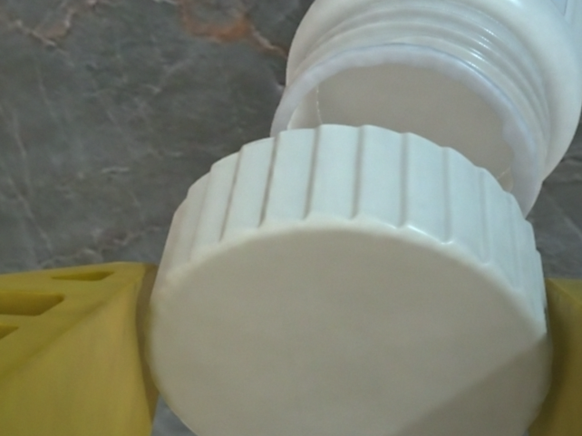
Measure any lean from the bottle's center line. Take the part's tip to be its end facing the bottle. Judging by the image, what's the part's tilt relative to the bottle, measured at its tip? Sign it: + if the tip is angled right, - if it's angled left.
-11°

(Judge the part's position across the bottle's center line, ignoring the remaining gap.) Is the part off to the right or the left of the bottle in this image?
The left

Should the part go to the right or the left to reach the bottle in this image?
The right
